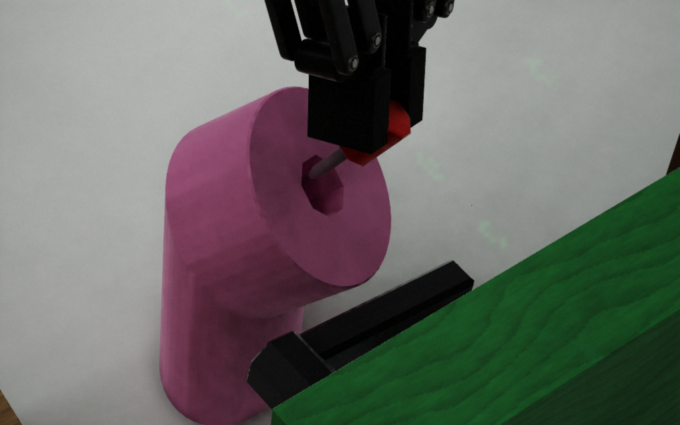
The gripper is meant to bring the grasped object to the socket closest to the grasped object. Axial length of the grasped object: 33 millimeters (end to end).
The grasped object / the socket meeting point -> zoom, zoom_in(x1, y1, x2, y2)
zoom_in(190, 50, 430, 290)
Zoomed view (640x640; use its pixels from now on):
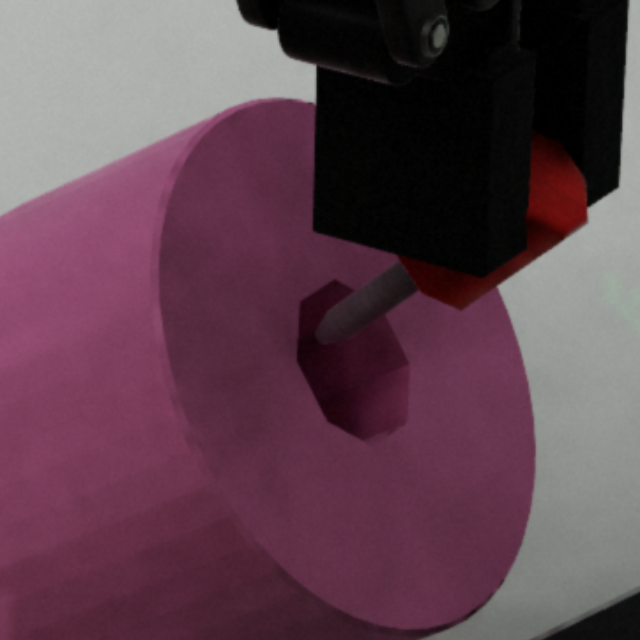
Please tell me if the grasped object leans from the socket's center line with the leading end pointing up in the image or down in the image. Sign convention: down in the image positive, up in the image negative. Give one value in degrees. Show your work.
Leading end at (319, 338)
30 mm back along its center line: (526, 193)
If it were straight, that would be at (558, 238)
The difference has a component of 54.3 px up in the image
At about 10.91 px/mm, that's 54.3 / 10.91 = 5.0 mm
Its tail end leans asin(5.0 / 30) = 10° that way, so its leading end points down in the image
So: 10
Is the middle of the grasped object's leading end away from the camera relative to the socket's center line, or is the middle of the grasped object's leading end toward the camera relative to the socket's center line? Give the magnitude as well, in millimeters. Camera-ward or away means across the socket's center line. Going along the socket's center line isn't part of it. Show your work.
Leading end at (319, 338), socket at (354, 362)
Gap along the axis ≈ 3.3 mm
Pushed straight in, it lands at (294, 348)
Its miss has a component of 50.0 px toward the camera
Scale that way ≈ 6.36 px/mm
Offset = 50.0 / 6.36 = 7.9 mm
So: toward, 7.9 mm
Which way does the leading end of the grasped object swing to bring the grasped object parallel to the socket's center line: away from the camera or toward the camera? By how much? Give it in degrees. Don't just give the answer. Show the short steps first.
If it were straight, the grasped object would be seen about 52° from end-on
It's seen about 50° from end-on
Its tail end leans 52 - 50 = 2° toward the camera, so its leading end points away from the camera
So: toward, 2°
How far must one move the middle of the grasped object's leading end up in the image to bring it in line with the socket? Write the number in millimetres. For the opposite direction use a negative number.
-3.4
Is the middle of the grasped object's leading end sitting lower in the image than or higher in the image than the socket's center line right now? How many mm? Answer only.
higher, 3.4 mm
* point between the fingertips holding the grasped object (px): (465, 231)
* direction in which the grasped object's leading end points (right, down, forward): [-0.64, 0.43, 0.64]
